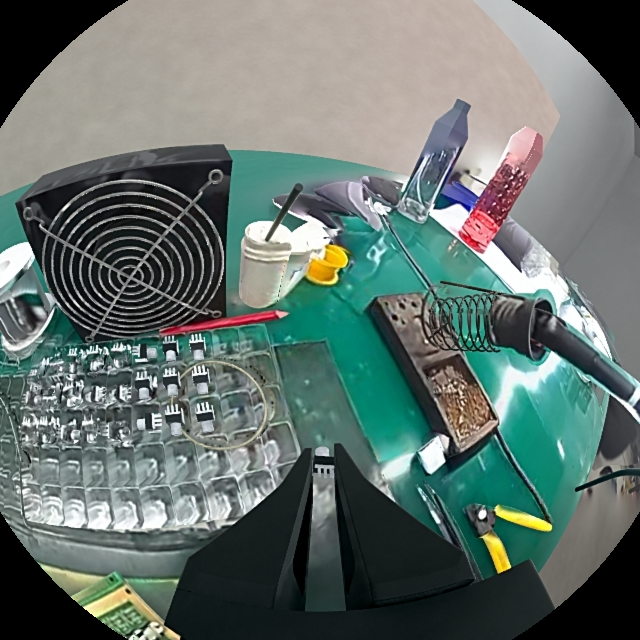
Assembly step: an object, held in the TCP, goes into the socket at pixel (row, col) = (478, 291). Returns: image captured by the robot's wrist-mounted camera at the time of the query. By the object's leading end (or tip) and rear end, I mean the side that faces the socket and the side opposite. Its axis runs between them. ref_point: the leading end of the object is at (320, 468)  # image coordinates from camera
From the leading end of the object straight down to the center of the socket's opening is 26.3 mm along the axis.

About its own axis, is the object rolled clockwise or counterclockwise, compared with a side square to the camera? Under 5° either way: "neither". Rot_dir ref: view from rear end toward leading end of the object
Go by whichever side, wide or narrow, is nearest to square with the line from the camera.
Counterclockwise

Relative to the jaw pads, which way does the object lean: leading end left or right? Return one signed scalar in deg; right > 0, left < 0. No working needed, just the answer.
-14

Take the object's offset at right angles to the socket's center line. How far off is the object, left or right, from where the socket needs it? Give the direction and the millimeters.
9.2 mm right

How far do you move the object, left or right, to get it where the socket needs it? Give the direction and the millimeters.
9.2 mm left

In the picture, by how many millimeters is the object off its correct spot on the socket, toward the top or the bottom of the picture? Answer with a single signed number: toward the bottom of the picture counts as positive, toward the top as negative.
-3.1 mm

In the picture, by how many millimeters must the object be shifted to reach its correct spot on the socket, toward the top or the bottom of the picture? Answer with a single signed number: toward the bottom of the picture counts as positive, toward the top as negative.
+3.1 mm

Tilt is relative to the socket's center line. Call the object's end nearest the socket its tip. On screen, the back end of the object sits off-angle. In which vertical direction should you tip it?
Down

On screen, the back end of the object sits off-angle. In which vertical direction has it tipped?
Up

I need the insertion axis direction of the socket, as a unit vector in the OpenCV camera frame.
[-0.25, 0.63, 0.73]

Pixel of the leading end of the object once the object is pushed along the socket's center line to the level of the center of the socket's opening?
(308, 474)

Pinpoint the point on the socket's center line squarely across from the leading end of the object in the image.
(300, 474)
